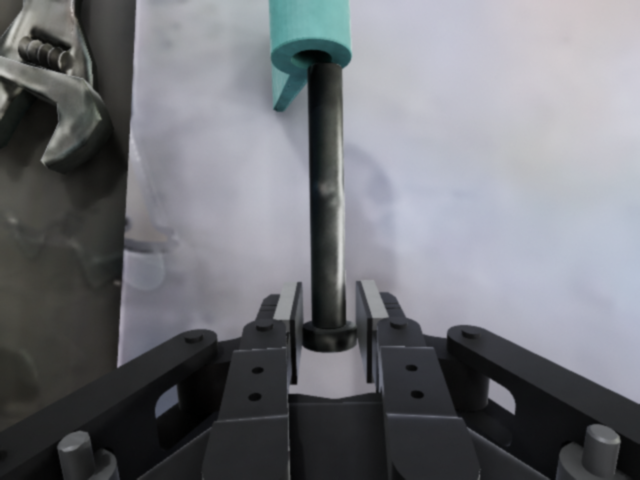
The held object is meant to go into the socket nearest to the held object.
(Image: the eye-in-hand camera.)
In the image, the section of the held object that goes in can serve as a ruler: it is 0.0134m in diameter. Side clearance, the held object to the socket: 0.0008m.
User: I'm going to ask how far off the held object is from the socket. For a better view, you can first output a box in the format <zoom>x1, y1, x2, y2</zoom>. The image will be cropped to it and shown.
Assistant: <zoom>220, 0, 430, 210</zoom>
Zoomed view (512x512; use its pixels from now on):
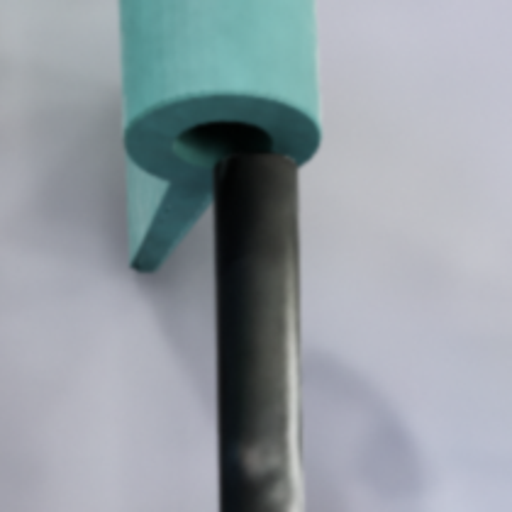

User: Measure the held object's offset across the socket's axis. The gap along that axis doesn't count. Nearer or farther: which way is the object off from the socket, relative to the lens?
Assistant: Farther

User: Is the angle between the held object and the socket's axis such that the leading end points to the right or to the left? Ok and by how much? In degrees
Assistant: 1 degree right

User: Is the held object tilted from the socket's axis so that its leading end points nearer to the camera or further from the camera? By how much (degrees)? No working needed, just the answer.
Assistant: 4 degrees nearer

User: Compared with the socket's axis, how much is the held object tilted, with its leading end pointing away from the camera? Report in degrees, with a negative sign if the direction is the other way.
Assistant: -4

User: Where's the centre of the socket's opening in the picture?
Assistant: (223, 145)

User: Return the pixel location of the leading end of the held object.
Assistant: (255, 166)

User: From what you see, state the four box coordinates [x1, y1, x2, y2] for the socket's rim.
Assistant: [173, 121, 272, 168]

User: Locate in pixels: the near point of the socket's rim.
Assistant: (221, 120)

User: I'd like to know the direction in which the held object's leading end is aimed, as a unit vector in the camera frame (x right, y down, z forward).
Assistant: [-0.02, -1.00, -0.05]

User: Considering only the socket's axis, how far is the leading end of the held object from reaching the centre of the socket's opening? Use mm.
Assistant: 2 mm

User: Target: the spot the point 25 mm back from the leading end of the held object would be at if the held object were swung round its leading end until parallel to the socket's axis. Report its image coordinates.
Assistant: (262, 326)

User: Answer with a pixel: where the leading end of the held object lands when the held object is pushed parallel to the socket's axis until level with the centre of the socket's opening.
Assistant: (255, 156)
